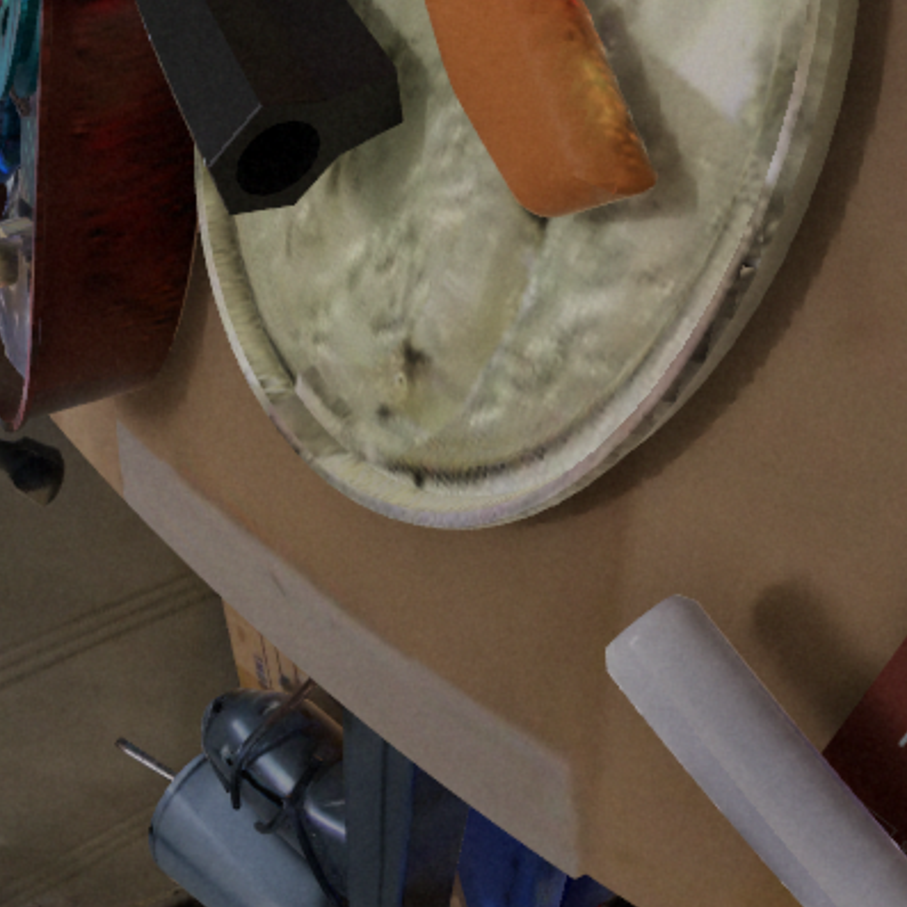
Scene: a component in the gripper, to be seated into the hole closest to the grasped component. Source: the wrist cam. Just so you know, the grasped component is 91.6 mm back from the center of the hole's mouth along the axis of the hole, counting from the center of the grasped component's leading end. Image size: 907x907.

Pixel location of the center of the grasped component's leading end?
(641, 622)
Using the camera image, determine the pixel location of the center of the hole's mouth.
(278, 159)
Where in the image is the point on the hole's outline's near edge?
(261, 131)
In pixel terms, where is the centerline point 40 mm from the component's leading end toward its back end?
(861, 888)
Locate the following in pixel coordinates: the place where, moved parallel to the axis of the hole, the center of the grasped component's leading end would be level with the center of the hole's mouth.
(299, 120)
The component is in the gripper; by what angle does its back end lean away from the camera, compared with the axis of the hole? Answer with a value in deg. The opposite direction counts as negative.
+1
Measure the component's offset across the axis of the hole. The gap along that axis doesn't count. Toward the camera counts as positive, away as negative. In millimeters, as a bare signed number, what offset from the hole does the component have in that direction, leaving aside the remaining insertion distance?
4.6
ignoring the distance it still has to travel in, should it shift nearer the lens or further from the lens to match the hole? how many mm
further from the lens, 4.6 mm
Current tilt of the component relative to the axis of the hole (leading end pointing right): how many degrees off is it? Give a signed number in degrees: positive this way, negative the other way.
-1
